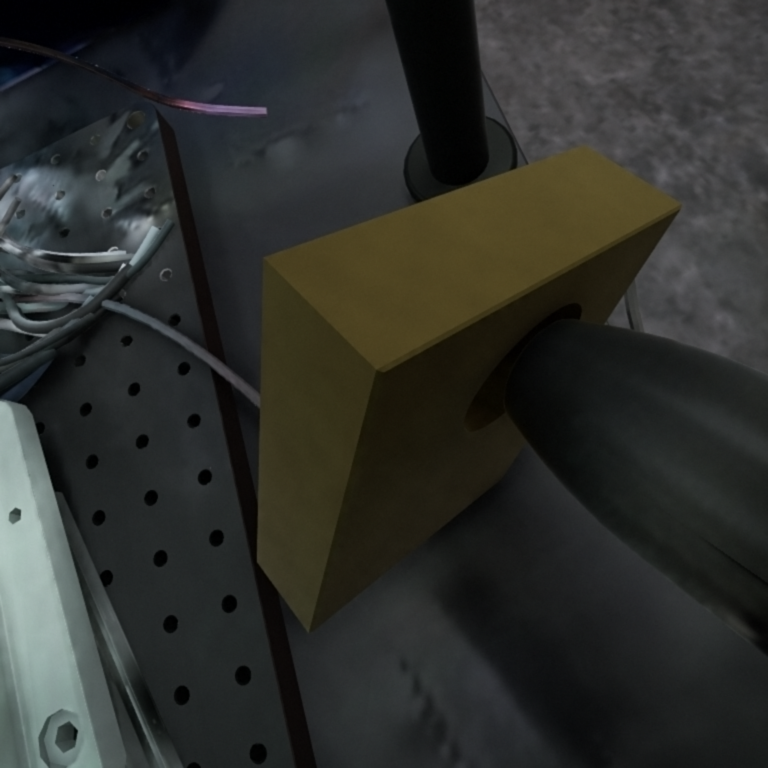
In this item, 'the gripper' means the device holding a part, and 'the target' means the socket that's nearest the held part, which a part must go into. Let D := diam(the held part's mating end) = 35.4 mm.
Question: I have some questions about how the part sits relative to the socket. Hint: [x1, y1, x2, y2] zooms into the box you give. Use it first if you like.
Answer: [308, 200, 768, 660]
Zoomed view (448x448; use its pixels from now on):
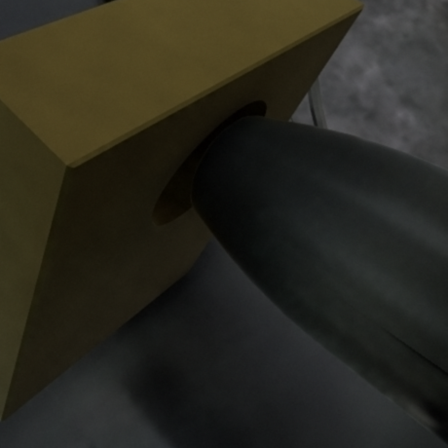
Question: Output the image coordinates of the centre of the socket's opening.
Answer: x=209, y=166
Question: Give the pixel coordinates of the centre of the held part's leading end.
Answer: x=224, y=163
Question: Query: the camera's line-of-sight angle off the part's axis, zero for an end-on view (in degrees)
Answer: 64.2°
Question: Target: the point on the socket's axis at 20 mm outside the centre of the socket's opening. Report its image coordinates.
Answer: x=277, y=224
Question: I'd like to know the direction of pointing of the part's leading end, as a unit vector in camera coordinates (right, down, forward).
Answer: [-0.62, -0.50, 0.61]
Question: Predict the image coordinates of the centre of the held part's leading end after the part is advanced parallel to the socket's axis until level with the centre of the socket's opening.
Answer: x=214, y=154
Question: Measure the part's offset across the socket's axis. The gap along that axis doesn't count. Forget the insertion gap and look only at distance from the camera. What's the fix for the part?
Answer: Move it away from the camera.
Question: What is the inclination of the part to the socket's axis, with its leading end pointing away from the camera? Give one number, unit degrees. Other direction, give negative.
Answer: 13.1
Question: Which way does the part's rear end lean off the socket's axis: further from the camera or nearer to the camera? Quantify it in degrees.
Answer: Nearer, 13.1°
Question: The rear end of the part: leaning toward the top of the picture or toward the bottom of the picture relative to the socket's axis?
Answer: Up
